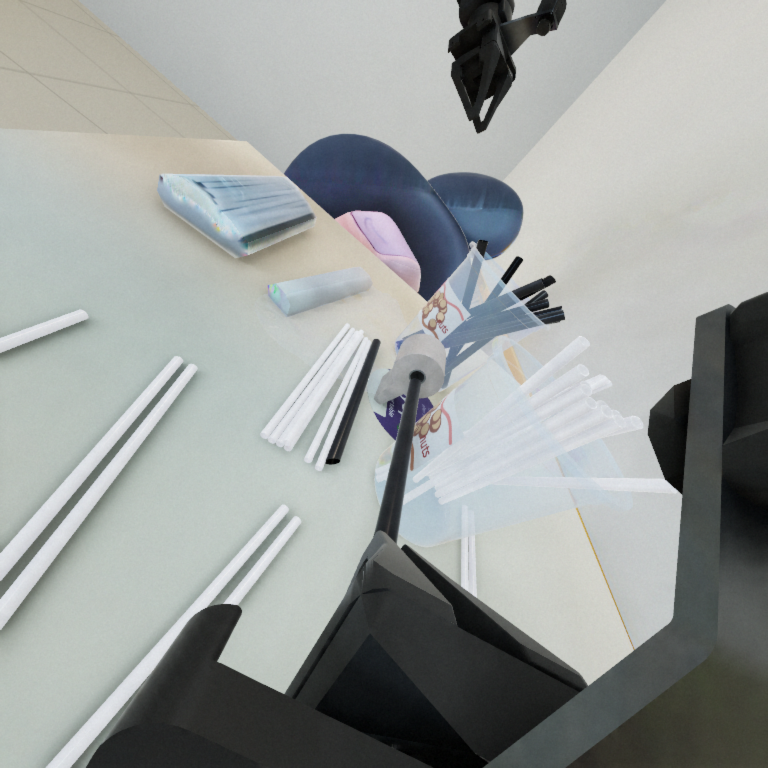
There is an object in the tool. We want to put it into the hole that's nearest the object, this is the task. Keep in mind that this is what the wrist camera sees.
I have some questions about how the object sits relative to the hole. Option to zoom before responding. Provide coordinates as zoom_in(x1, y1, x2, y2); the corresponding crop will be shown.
zoom_in(370, 330, 470, 430)
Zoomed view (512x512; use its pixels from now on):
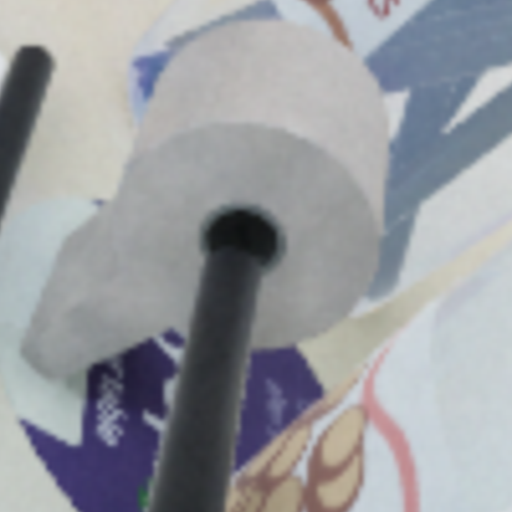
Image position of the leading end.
(230, 274)
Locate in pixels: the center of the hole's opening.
(242, 241)
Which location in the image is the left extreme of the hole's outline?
(206, 233)
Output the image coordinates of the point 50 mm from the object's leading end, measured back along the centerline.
(204, 410)
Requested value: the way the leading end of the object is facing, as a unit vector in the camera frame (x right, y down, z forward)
[0.17, -0.43, 0.88]
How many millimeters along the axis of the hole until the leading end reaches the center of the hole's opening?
12.6 mm
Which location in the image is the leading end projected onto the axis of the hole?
(234, 276)
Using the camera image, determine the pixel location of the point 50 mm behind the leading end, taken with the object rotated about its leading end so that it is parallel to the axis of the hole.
(193, 441)
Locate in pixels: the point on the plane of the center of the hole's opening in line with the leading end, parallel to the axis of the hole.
(238, 240)
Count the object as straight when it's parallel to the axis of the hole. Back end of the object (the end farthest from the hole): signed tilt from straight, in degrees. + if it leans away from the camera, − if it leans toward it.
-7°
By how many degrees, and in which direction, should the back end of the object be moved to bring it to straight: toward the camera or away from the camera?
7°, away from the camera
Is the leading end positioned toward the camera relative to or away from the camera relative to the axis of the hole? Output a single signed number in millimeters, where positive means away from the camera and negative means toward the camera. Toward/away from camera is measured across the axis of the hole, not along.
-0.1
